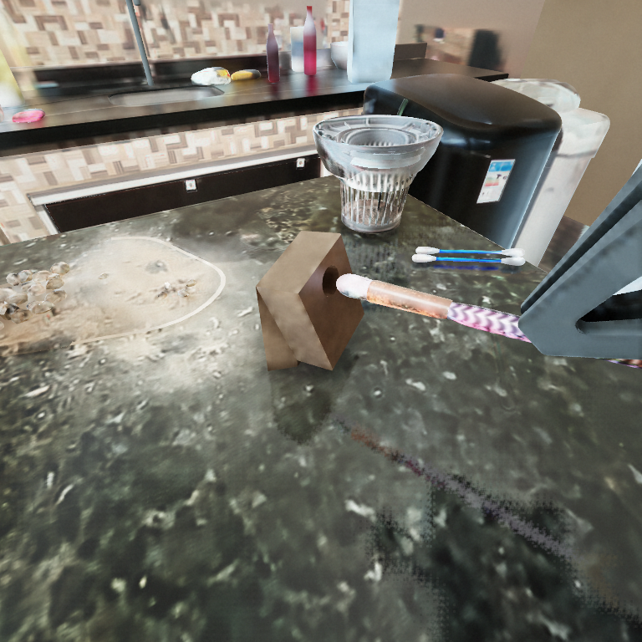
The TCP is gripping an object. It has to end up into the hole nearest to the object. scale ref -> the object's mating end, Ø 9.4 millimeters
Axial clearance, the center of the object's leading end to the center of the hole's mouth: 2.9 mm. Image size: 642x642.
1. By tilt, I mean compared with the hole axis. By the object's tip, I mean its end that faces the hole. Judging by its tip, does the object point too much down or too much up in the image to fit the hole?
up

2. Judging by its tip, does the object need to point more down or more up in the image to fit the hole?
down

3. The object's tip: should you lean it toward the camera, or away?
away

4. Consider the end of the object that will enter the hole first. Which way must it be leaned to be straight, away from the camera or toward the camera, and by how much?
Away from the camera, 4°

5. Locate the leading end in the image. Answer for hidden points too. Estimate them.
[337, 282]

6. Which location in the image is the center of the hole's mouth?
[330, 281]

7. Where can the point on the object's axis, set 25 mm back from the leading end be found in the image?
[393, 296]

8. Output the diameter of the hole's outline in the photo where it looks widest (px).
32

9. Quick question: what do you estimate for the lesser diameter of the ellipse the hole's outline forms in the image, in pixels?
16

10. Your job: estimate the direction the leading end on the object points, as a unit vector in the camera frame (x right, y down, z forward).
[-0.86, -0.27, 0.44]

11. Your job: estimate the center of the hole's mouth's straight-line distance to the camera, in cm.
15.2 cm

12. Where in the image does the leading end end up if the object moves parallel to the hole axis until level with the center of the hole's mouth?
[331, 281]
